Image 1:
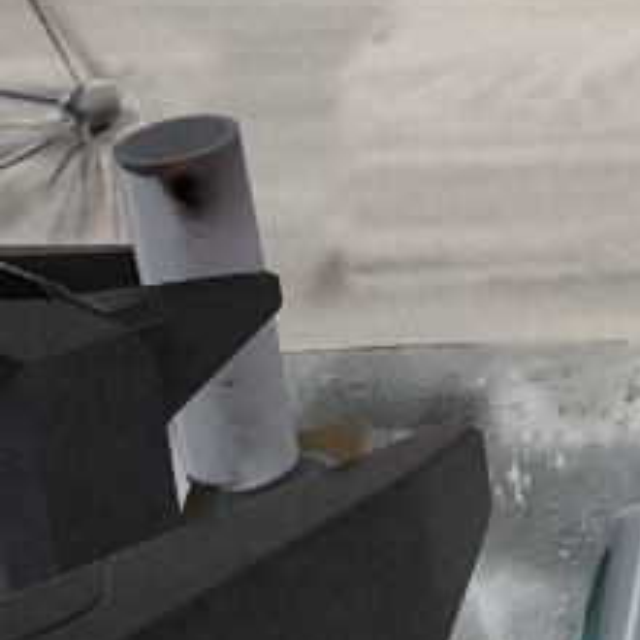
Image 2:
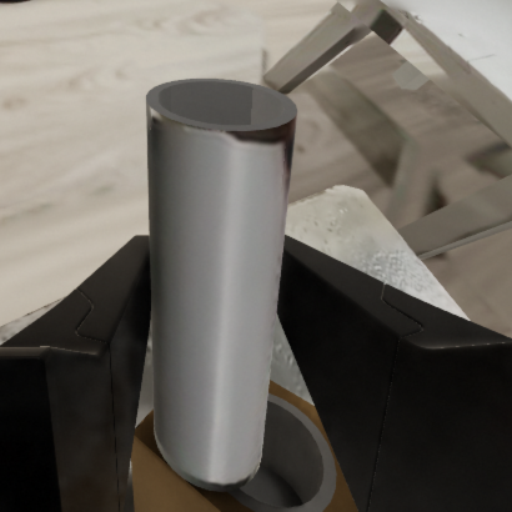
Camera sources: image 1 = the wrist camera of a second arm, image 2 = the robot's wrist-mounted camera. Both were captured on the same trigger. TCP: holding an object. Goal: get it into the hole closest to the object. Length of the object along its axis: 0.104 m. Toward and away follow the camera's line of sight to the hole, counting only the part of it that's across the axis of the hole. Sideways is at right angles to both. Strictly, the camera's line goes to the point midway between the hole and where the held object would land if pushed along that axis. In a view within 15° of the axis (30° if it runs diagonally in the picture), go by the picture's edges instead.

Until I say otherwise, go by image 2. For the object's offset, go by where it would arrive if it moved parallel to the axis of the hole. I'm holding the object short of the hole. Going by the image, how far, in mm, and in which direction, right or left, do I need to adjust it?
16.5 mm, right
